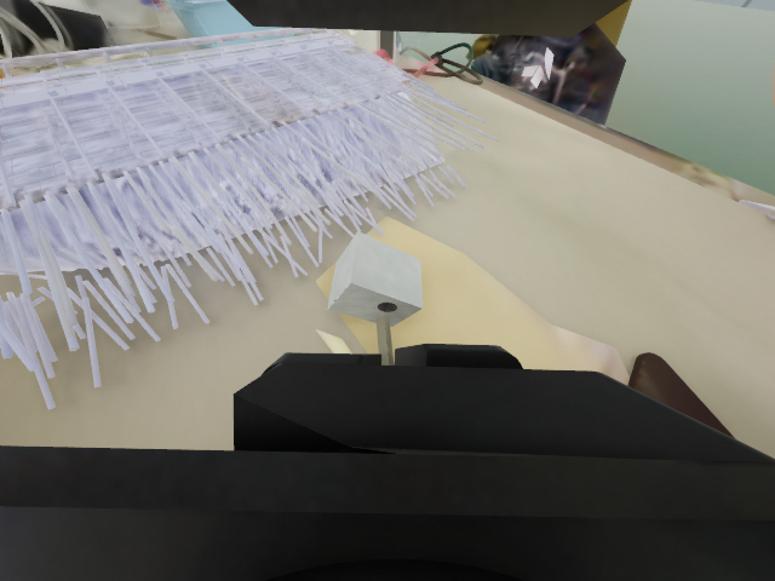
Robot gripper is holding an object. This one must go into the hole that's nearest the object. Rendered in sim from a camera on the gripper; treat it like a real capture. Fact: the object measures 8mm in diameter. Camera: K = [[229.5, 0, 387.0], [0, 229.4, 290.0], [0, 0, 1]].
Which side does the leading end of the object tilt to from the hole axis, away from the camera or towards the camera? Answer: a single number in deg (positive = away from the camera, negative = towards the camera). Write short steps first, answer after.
If it were straight, the object would be seen about 64° from end-on
It's seen about 65° from end-on
Its back end leans 65 - 64 = 1° away from the camera, so its leading end points towards the camera
Final answer: -1
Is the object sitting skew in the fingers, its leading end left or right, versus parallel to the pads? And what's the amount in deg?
left, 7°
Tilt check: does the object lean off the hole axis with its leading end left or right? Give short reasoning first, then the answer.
Leading end at (382, 318)
20 mm back along its center line: (385, 351)
If it were straight, that would be at (381, 351)
The difference has a component of 4.4 px right
At about 1.79 px/mm, that's 4.4 / 1.79 = 2.5 mm
Its back end leans asin(2.5 / 20) = 7° that way, so its leading end points left
Final answer: left
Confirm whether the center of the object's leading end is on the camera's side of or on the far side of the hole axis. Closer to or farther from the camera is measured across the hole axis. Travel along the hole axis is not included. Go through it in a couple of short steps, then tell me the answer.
Leading end at (382, 318), hole at (387, 307)
Gap along the axis ≈ 6.3 mm
Pushed straight in, it lands at (383, 309)
Its miss has a component of 2.4 px away from the camera
Scale that way ≈ 0.78 px/mm
Offset = 2.4 / 0.78 = 3.1 mm
Final answer: far side
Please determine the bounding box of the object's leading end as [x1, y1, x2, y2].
[376, 315, 389, 321]
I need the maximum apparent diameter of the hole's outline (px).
17 px
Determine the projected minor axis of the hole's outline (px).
8 px
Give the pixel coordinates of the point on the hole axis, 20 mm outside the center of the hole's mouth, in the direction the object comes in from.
(386, 338)
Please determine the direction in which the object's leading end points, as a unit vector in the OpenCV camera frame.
[-0.09, -0.84, 0.54]
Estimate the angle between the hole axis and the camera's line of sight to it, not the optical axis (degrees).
61°
